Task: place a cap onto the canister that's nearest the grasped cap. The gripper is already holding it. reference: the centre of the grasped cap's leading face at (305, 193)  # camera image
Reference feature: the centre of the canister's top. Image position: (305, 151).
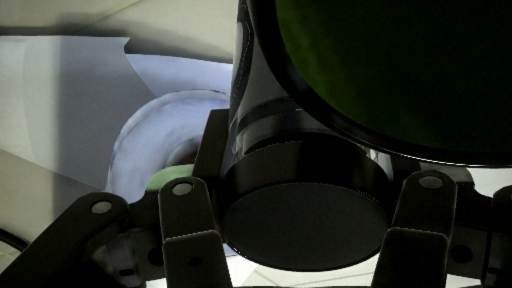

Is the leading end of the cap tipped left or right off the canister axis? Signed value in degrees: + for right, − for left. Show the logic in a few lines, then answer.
Leading end at (305, 193)
10 mm back along its center line: (305, 225)
If it were straight, that would be at (305, 228)
The difference has a component of 0.1 px right
At about 3.9 px/mm, that's 0.1 / 3.9 = 0.0 mm
Its back end leans asin(0.0 / 10) = 0° that way
Answer: 0
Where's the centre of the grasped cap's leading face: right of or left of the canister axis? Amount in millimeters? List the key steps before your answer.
Leading end at (305, 193), canister at (305, 151)
Gap along the axis ≈ 13.1 mm
Pushed straight on, it lands at (305, 151)
Its miss has a component of 0.7 px right
Scale that way ≈ 3.61 px/mm
Offset = 0.7 / 3.61 = 0.2 mm
Answer: 0.2 mm right
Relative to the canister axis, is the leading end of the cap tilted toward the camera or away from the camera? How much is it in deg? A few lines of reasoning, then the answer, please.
Leading end at (305, 193)
10 mm back along its center line: (305, 225)
If it were straight, that would be at (305, 228)
The difference has a component of 2.0 px toward the camera
At about 1.63 px/mm, that's 2.0 / 1.63 = 1.2 mm
Its back end leans asin(1.2 / 10) = 7° that way, so its leading end points away from the camera
Answer: 7 deg away
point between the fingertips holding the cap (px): (306, 133)
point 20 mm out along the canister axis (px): (304, 216)
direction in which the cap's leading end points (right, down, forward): [0.05, -0.77, 0.63]
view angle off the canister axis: 58 deg
